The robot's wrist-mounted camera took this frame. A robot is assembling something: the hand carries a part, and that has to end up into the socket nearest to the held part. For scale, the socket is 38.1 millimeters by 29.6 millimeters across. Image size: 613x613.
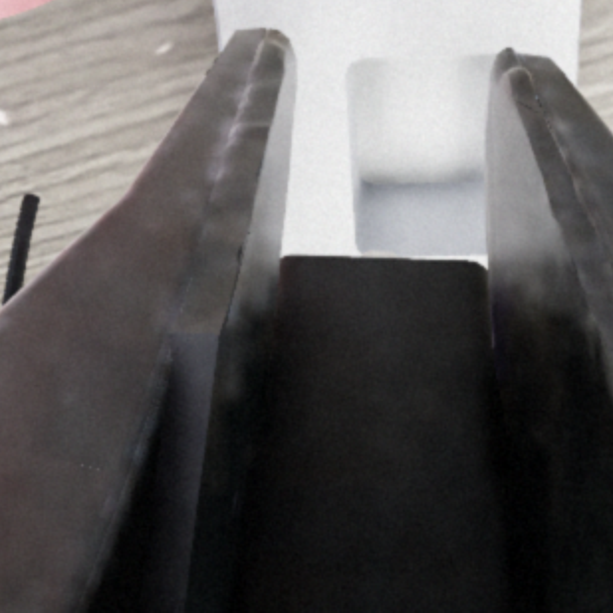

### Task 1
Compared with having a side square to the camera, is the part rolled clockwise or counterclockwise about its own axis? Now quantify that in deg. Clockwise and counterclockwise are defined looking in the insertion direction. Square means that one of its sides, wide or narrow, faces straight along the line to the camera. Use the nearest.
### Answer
0°
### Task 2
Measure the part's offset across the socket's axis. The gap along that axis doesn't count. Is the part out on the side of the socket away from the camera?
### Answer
No
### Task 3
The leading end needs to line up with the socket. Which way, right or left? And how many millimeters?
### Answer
right, 9.7 mm
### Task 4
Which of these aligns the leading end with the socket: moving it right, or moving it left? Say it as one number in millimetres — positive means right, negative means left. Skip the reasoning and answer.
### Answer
9.7
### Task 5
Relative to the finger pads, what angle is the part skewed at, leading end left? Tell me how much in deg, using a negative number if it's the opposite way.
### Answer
-1
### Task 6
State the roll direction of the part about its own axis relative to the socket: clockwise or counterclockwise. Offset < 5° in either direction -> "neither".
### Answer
neither
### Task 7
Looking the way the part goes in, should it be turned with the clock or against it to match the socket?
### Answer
Against it
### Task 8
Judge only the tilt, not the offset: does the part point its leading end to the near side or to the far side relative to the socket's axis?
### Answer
far side
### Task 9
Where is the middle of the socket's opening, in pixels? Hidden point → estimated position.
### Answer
[441, 161]
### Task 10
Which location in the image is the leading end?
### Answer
[378, 294]
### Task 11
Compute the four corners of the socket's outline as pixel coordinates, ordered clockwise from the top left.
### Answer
[344, 58], [536, 52], [529, 254], [356, 258]
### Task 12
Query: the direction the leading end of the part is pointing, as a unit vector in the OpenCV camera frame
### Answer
[0.03, -0.46, 0.89]
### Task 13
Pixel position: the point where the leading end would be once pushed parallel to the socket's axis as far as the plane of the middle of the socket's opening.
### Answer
[381, 158]
